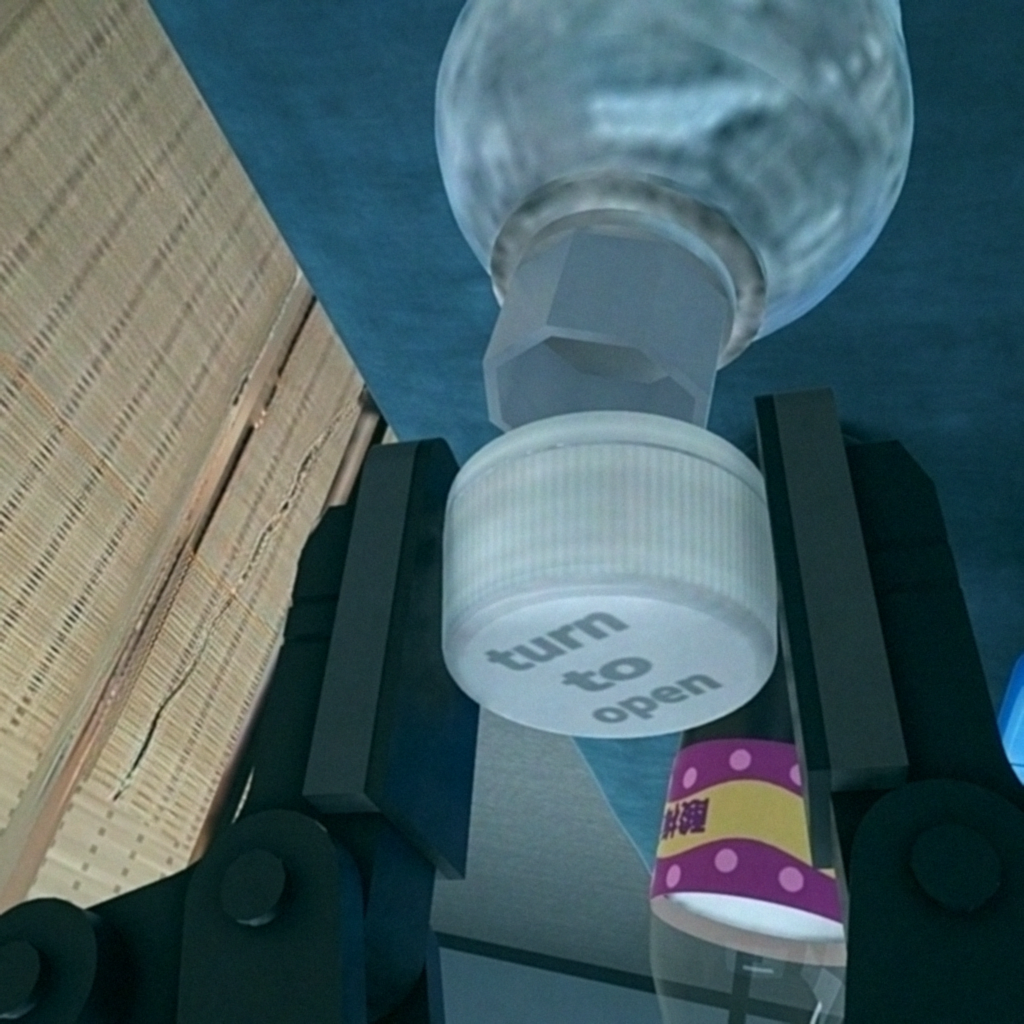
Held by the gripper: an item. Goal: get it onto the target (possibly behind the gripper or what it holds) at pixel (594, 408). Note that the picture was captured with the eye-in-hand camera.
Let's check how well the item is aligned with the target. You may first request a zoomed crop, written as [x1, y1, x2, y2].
[310, 110, 940, 740]
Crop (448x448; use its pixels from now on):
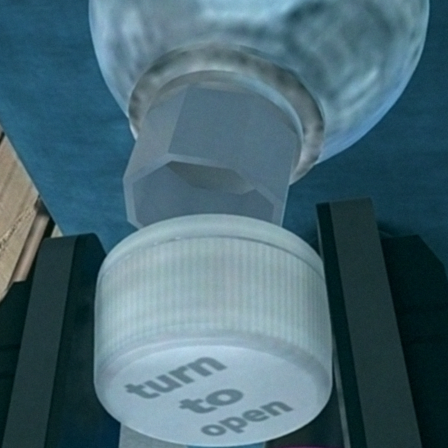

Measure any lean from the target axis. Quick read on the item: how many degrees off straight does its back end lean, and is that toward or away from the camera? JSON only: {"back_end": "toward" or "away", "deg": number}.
{"back_end": "toward", "deg": 5}

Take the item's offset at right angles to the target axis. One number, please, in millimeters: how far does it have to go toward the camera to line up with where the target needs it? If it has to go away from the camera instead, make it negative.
-2.7 mm

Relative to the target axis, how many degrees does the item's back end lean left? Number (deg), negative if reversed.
-11

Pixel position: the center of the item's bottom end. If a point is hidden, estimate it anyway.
(211,289)

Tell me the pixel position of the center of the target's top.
(202,212)

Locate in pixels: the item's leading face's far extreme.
(196,349)

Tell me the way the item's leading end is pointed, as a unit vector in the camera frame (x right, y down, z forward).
[0.06, -0.80, 0.60]

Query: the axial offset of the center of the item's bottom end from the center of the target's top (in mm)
14.7 mm

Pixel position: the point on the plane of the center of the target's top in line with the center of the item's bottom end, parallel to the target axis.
(230,207)
